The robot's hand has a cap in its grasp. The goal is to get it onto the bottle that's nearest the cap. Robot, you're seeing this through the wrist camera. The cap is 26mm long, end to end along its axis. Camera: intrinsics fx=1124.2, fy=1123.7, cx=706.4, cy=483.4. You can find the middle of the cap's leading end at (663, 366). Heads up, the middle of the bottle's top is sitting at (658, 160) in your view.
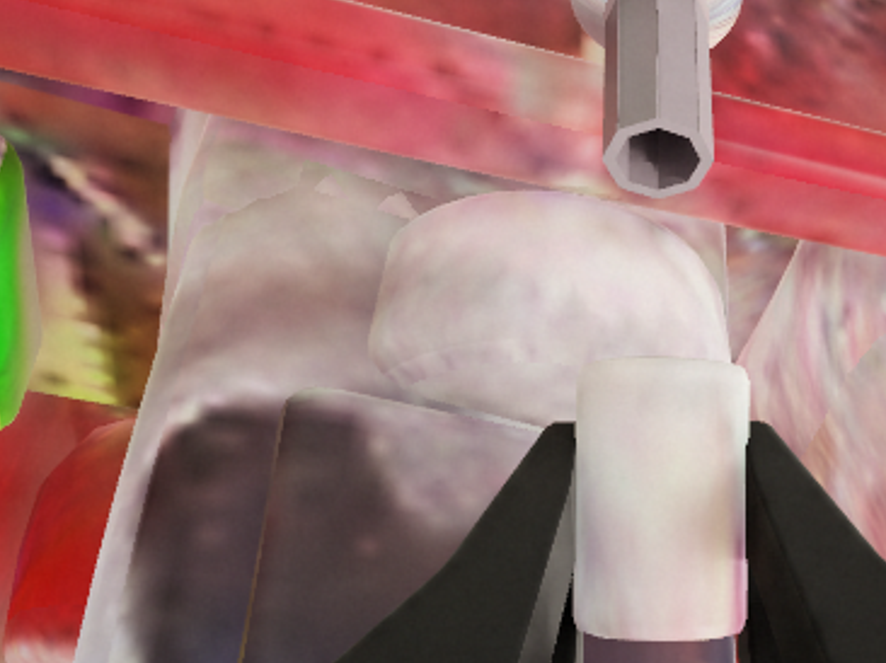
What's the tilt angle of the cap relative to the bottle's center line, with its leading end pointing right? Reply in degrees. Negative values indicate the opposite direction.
1.6
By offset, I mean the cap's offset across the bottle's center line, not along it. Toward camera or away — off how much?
5.1 mm toward the camera.
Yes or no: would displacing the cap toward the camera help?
No
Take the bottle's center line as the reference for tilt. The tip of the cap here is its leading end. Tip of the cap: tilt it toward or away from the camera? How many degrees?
Away, 26.6°
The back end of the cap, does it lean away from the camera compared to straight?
Yes
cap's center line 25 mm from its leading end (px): (659, 623)
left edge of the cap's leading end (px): (577, 364)
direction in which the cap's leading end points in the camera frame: [0.01, -1.00, 0.03]
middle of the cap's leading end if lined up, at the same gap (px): (661, 394)
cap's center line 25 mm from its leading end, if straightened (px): (666, 605)
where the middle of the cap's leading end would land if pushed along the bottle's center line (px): (660, 127)
